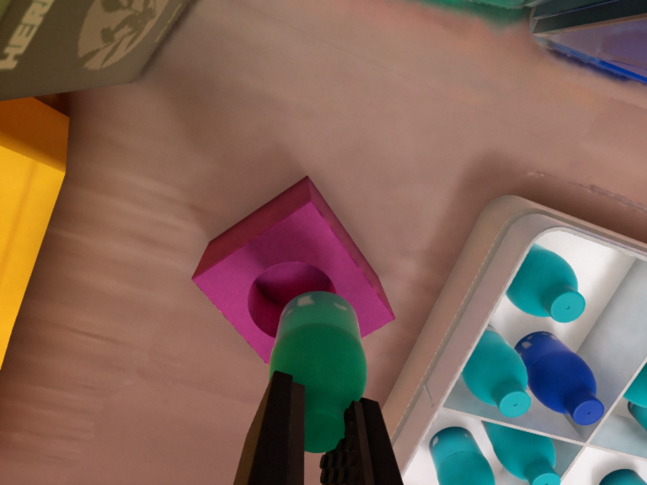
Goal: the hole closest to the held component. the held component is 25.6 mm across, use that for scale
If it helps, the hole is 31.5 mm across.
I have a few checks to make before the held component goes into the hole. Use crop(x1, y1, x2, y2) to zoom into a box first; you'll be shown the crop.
crop(150, 120, 500, 470)
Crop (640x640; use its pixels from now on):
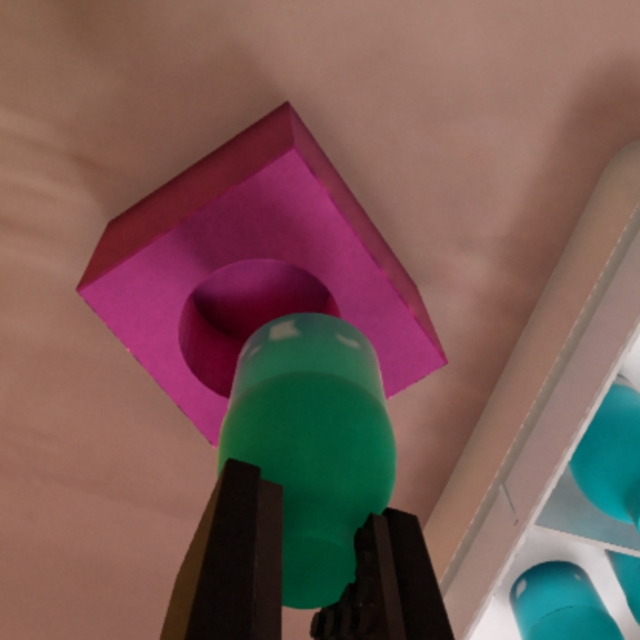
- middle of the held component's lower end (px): (308, 370)
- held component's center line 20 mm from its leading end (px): (306, 454)
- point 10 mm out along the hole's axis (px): (261, 360)
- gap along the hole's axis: 21.8 mm
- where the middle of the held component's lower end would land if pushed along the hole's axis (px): (301, 310)
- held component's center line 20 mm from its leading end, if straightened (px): (315, 444)
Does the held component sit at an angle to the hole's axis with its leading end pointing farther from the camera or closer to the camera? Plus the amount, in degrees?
5° closer
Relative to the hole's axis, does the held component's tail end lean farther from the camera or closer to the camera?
farther
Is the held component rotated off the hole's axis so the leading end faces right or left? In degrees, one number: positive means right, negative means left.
4
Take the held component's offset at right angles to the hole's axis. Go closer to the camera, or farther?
Farther.
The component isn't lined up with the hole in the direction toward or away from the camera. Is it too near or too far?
Too near
